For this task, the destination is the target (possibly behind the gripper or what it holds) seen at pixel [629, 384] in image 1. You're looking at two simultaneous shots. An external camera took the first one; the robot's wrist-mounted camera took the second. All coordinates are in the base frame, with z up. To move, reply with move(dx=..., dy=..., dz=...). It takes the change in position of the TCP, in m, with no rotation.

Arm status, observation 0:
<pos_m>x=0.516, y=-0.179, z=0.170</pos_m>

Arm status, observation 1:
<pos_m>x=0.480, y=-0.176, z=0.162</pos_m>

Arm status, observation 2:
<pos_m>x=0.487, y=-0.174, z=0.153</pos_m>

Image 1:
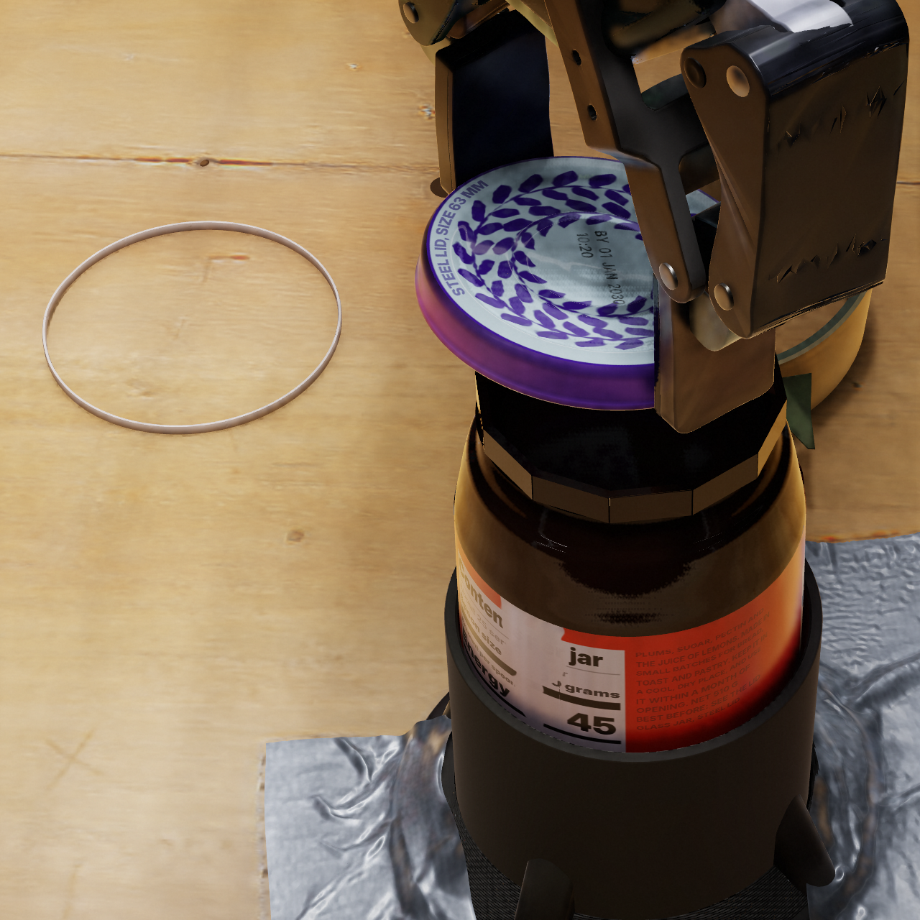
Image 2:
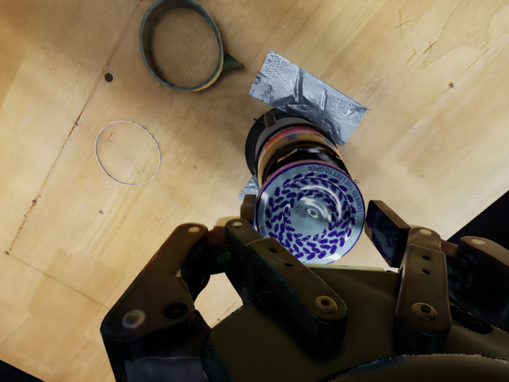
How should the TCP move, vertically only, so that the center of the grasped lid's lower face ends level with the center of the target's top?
move(dx=0.000, dy=0.000, dz=-0.024)

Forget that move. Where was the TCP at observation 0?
x=0.516, y=-0.179, z=0.170
